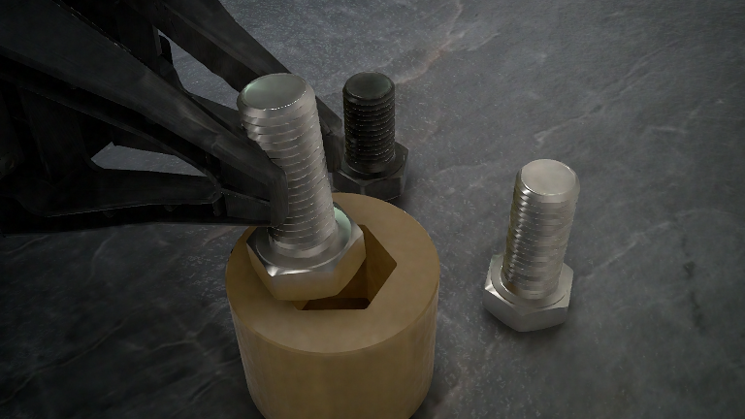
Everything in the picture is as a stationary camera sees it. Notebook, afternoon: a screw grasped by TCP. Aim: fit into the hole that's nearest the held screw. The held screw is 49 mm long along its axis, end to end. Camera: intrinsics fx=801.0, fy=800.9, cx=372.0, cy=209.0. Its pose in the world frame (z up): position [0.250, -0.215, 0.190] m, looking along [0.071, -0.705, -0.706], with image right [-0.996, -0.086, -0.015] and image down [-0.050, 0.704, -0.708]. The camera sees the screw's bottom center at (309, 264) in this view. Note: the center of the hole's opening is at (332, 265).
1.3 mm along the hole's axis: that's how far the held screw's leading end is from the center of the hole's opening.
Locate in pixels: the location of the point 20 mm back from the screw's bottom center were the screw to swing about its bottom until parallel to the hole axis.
(303, 204)
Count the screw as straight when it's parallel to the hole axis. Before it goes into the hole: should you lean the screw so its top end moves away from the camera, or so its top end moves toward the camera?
toward
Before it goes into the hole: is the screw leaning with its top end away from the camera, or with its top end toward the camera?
away
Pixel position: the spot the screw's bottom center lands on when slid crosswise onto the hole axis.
(332, 261)
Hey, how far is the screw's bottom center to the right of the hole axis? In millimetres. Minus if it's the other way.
-5
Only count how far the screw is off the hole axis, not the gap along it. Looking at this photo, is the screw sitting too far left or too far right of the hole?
It's sitting too far left.
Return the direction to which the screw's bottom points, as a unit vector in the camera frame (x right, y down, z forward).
[0.09, 0.75, 0.66]
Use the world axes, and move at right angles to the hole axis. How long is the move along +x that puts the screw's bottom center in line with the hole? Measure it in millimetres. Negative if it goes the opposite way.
-5
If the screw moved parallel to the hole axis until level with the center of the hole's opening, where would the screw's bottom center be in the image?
(310, 267)
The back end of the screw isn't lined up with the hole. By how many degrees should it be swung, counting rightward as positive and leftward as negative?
+4°
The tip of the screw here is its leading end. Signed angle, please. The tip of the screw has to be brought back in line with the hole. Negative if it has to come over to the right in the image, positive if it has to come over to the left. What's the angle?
4°
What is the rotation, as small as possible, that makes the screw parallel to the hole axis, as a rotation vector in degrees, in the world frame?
[-3, -5, 0]
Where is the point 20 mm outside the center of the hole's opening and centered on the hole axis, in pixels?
(328, 206)
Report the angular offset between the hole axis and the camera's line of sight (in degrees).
41
